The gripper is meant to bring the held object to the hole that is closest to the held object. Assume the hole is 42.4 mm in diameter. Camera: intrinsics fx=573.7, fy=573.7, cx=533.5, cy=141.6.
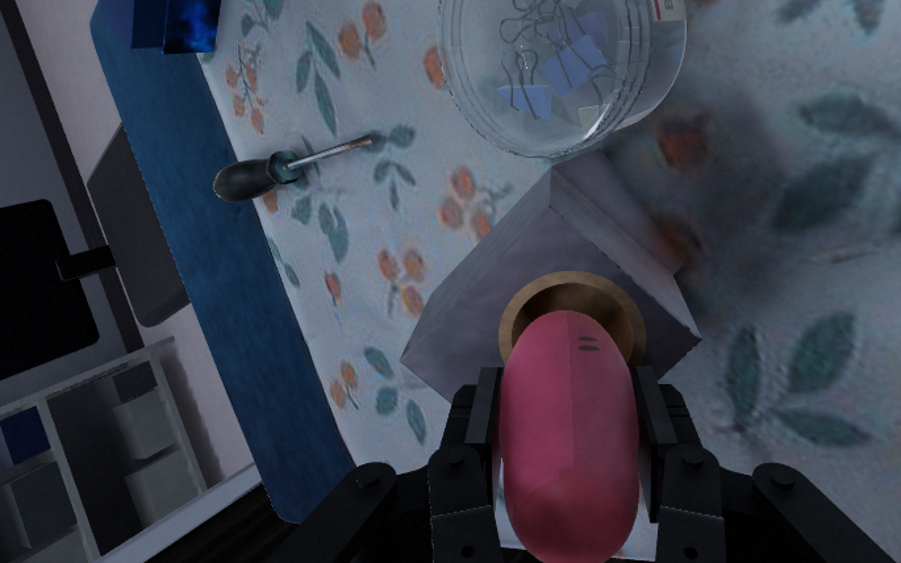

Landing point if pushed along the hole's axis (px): (564,351)
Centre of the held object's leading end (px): (564,353)
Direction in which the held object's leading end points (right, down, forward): [0.03, -0.20, 0.98]
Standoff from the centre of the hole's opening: 2 mm
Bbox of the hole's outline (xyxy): [511, 283, 633, 394]
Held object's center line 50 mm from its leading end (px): (569,461)
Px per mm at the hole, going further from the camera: 2.6
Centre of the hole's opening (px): (572,339)

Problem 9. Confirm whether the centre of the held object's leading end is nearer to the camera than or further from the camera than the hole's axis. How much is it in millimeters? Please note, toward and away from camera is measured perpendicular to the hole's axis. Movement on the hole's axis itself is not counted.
Further, 4 mm

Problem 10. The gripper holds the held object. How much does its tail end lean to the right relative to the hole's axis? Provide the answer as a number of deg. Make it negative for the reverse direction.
1
